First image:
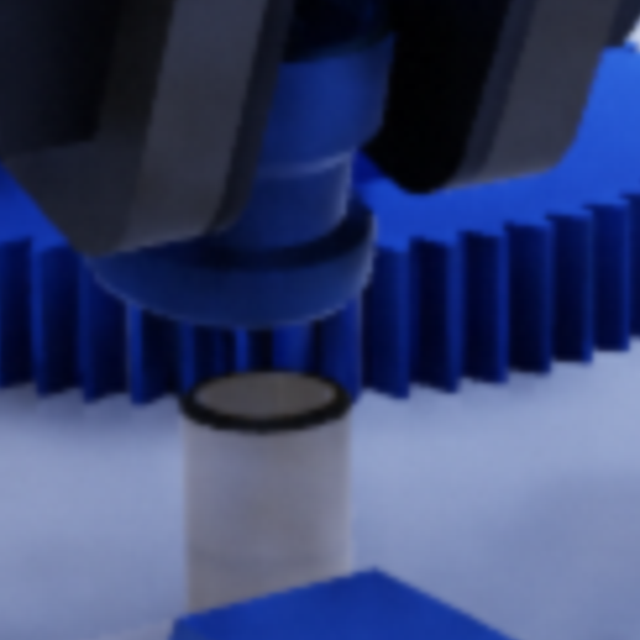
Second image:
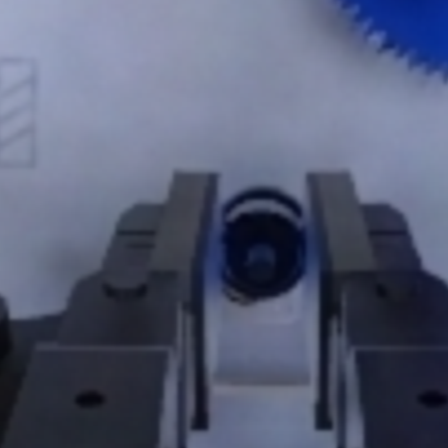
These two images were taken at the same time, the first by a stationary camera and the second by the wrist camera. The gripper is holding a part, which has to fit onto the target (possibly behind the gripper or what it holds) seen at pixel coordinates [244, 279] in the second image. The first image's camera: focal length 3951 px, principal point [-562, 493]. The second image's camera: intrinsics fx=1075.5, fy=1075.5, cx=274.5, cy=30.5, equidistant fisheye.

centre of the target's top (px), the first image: [265, 394]
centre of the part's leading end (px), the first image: [222, 264]
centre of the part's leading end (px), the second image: [262, 228]
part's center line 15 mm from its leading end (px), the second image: [261, 255]
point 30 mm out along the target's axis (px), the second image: [236, 296]
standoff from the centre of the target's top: 4.1 mm
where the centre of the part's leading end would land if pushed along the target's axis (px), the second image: [263, 228]
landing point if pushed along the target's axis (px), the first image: [224, 340]
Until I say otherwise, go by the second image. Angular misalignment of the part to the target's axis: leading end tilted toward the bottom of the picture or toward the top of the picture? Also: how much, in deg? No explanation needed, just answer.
up, 13°
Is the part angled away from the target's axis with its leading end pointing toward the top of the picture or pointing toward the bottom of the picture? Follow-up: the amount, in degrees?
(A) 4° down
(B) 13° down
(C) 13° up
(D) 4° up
C
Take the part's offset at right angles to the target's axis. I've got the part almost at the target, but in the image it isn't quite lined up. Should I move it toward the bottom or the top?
bottom
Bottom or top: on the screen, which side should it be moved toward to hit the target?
bottom
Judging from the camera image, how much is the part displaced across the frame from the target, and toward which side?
2.9 mm toward the right
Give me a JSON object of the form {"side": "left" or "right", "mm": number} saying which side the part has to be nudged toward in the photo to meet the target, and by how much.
{"side": "left", "mm": 2.9}
